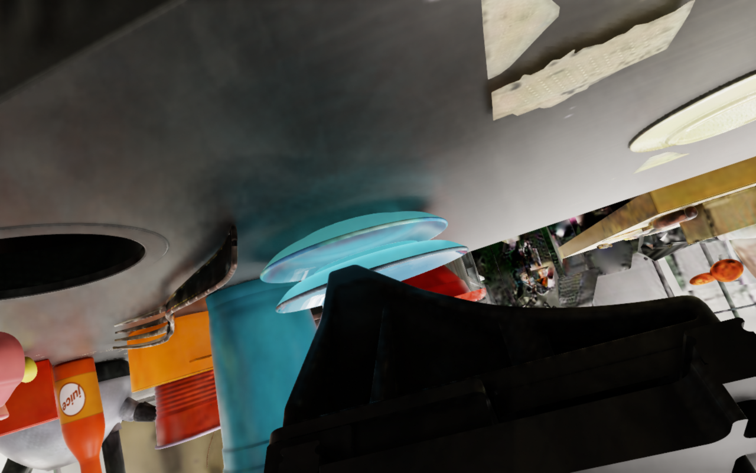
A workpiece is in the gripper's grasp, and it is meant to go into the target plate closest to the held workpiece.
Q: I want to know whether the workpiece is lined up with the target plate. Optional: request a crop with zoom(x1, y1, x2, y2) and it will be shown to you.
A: zoom(210, 60, 550, 400)
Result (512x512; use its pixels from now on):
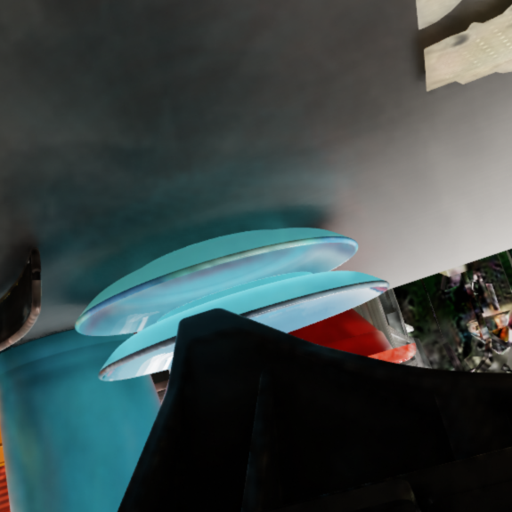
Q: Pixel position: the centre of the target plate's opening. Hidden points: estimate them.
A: (220, 292)
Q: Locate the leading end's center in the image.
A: (235, 299)
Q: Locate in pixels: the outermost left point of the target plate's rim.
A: (86, 332)
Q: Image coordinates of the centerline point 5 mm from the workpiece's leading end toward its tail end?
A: (239, 313)
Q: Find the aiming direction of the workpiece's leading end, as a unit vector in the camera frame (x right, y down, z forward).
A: [-0.30, -0.94, 0.18]
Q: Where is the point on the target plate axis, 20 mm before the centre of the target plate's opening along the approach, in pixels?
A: (236, 348)
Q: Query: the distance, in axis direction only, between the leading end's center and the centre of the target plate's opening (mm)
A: 5
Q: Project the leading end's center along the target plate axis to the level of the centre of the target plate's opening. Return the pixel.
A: (231, 286)
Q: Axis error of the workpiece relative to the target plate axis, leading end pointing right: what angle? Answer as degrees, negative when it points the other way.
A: -1
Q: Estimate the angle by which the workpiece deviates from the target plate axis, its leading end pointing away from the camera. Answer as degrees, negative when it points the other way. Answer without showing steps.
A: 0
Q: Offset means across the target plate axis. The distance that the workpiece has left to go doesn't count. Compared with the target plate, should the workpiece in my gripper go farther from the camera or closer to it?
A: It should go farther from the camera.
